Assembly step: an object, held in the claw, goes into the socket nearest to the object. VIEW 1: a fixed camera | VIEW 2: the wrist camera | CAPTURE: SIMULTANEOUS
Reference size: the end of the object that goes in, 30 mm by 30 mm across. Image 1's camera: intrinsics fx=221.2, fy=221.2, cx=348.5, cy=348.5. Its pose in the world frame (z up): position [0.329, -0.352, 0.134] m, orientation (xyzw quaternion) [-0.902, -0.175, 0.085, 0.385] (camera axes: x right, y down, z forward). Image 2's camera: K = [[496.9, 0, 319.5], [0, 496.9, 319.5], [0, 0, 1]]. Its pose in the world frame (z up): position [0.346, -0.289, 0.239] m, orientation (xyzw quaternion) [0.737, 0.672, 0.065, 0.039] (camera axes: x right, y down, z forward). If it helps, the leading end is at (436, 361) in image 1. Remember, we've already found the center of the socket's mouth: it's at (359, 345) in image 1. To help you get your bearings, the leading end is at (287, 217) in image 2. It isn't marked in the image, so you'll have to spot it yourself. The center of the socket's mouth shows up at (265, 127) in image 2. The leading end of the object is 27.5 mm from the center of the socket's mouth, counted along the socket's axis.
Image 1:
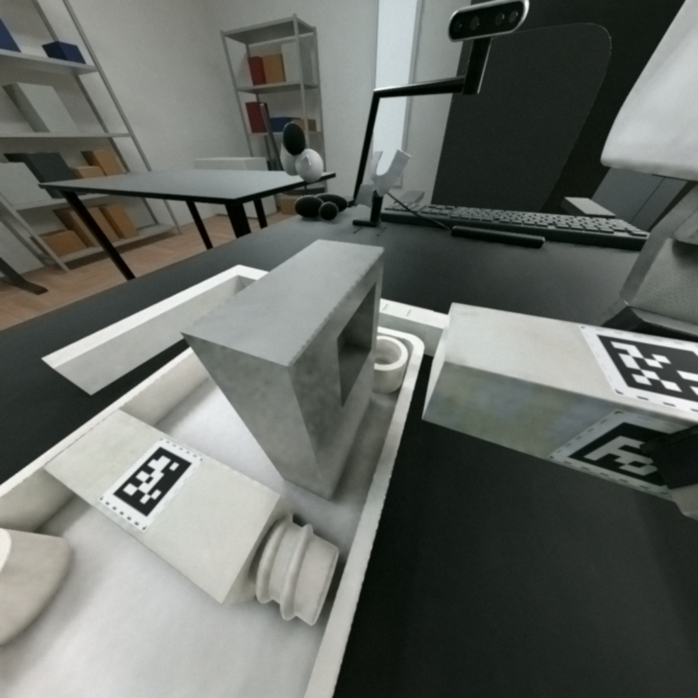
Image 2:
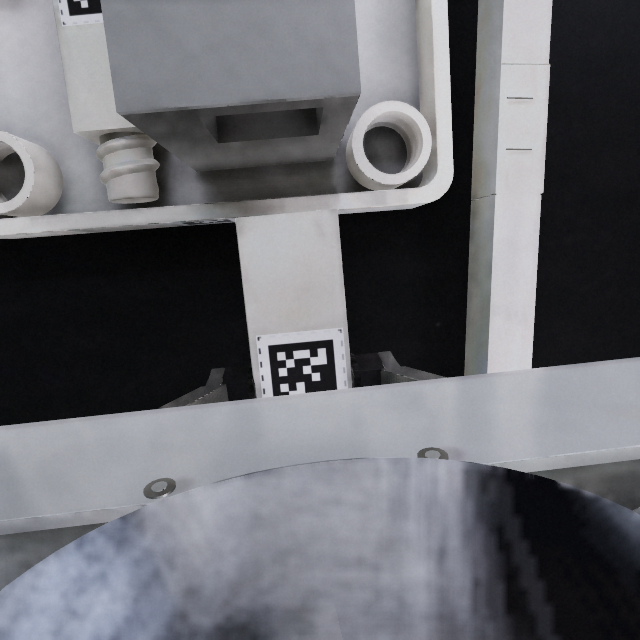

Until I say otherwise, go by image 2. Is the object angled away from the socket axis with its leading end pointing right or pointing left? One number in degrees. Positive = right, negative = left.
0
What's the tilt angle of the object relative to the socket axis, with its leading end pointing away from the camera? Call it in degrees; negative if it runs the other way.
1
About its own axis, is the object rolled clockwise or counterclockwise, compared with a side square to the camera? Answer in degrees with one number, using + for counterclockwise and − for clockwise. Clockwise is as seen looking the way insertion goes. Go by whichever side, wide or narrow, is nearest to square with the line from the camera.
1
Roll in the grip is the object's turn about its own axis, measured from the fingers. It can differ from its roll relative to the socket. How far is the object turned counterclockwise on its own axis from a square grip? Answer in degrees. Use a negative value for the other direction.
1
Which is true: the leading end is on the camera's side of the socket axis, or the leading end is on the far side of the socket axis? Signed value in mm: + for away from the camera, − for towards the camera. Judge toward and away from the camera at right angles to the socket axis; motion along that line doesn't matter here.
1.8
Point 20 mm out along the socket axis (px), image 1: (414, 359)
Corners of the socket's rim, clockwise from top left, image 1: (376, 280), (371, 349), (342, 409), (336, 338)
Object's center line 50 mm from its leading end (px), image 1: (622, 406)
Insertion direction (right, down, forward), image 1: [-0.92, -0.25, 0.29]
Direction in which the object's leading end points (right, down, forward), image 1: [-0.92, -0.24, 0.30]
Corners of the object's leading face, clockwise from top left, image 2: (234, 217), (337, 208), (331, 216), (245, 224)
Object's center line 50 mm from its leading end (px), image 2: (302, 369)
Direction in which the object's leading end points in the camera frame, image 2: [-0.09, -0.99, -0.13]
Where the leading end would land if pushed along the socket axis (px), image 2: (278, 127)
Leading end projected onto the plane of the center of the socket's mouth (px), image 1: (362, 342)
